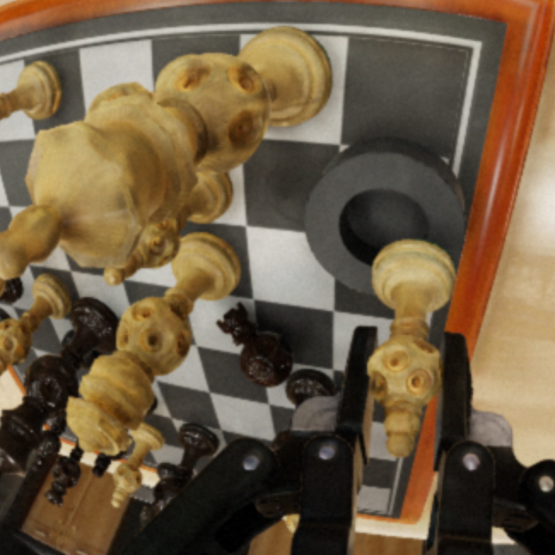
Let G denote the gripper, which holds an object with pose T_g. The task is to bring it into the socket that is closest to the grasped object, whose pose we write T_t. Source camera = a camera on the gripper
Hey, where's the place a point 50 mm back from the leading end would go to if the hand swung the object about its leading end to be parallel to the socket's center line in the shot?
x=402, y=377

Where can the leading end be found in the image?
x=413, y=270

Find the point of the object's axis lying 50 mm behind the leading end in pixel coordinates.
x=403, y=394

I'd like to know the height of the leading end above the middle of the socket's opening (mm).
10 mm

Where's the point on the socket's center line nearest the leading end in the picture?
x=379, y=244

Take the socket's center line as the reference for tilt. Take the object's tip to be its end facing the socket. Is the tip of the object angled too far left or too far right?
Too far left

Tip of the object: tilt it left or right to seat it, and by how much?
Right by 2°

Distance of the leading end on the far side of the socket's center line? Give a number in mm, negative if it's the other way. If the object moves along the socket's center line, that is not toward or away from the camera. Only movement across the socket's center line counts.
8

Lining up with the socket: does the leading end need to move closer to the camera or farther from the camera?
Closer

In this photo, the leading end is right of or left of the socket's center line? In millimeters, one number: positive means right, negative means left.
13

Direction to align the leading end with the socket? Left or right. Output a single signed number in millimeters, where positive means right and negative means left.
-13

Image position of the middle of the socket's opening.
x=383, y=231

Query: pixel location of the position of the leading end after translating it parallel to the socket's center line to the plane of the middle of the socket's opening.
x=415, y=255

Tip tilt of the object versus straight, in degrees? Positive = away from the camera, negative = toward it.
-9°

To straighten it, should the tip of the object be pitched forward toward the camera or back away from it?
The tip should be pitched back away from the camera.
